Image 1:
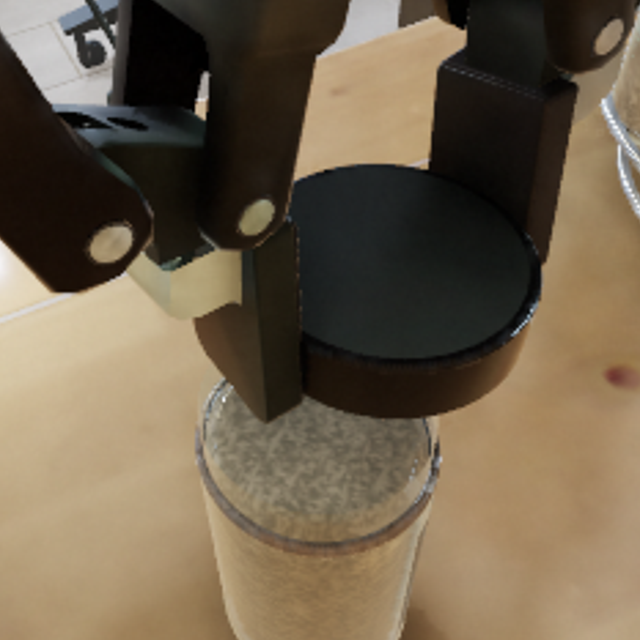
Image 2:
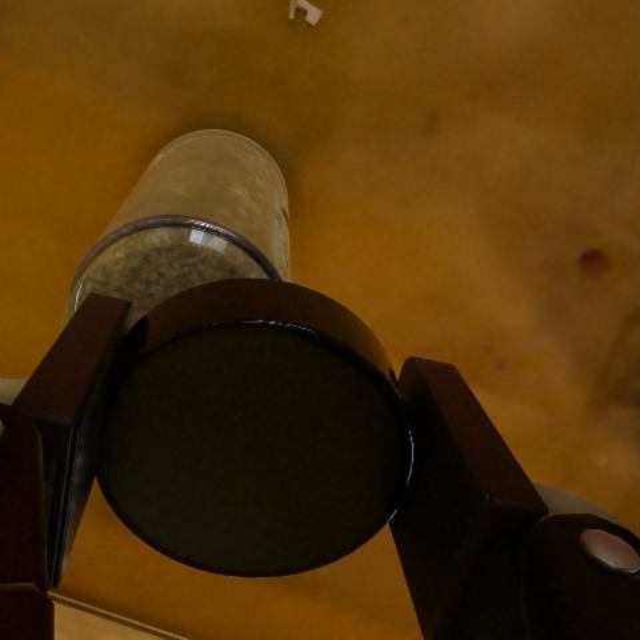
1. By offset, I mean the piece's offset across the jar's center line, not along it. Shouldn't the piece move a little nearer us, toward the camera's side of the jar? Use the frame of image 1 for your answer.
Yes
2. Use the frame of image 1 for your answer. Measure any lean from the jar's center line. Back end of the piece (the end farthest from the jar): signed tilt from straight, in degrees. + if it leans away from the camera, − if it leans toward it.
1.7°
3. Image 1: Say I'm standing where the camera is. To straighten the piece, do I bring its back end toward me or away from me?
Toward
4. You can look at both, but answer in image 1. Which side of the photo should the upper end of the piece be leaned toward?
The left.
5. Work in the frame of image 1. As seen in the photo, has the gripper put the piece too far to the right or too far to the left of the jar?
It has put it too far to the right.
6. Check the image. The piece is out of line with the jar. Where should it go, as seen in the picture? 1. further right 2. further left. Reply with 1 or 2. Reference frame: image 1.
2
